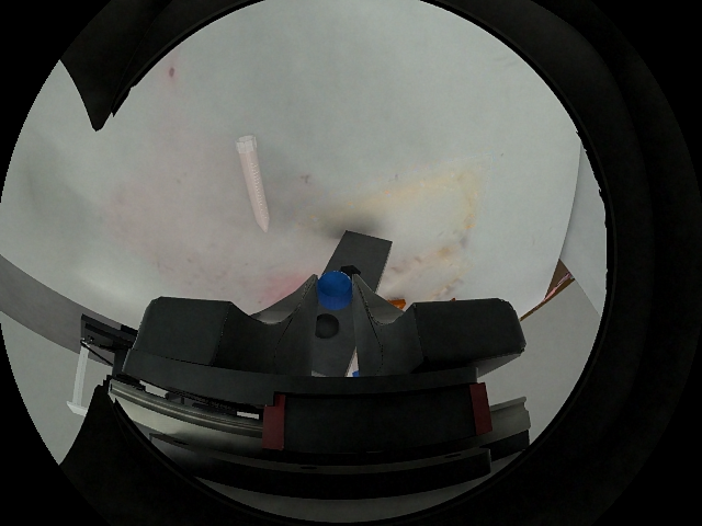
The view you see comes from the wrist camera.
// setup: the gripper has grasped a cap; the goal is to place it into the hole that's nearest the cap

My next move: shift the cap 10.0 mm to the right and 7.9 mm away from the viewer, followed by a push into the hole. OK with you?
Not yet. That move goes the wrong way. Move the cap 10.0 mm to the left and 7.9 mm away from the viewer. Then guide it straight in.
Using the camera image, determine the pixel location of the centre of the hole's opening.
(325, 326)
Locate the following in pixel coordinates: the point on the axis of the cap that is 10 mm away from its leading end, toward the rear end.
(334, 285)
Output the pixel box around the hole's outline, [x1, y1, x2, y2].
[311, 313, 339, 338]
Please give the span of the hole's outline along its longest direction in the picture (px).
28 px
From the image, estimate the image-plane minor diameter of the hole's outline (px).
25 px
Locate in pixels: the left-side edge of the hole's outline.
(311, 327)
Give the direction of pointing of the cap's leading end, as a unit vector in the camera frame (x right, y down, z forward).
[-0.01, 0.66, 0.75]
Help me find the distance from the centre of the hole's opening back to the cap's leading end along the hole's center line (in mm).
56.3 mm
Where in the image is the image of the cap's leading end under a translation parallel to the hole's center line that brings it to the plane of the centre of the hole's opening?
(338, 332)
